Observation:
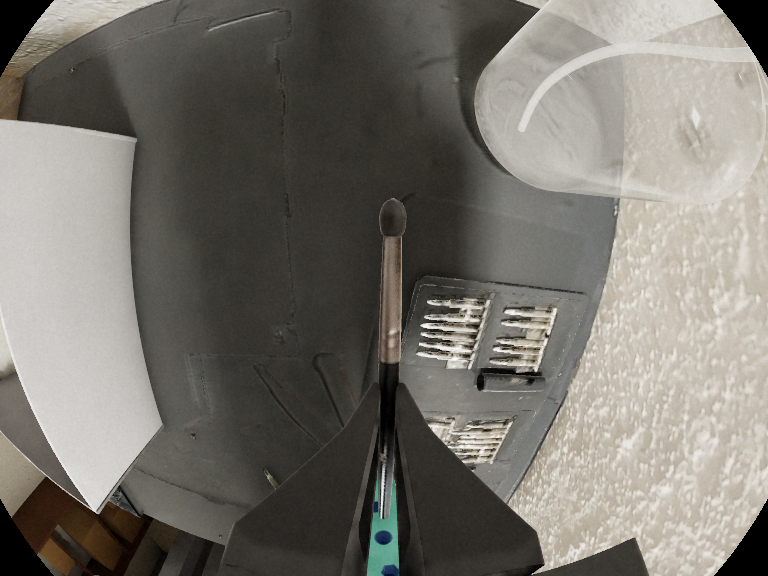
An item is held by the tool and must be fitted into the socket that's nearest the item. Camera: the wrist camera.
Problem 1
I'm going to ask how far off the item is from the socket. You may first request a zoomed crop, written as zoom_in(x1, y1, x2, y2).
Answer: zoom_in(330, 460, 430, 560)
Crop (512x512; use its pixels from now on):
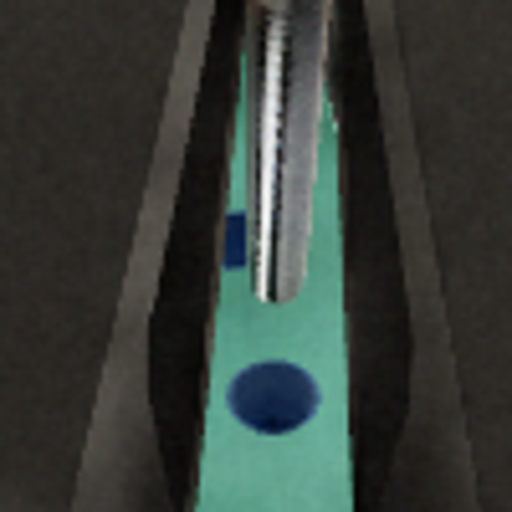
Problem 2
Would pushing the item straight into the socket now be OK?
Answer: No. Shift the item 2.5 mm toward the viewer. Then guide it straight in.
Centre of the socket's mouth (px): (273, 396)
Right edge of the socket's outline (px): (316, 397)
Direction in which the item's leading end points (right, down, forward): [-0.02, 0.97, 0.25]
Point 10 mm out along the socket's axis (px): (274, 357)
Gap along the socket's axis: 20.4 mm
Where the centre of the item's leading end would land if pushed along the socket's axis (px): (273, 378)
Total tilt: 1°
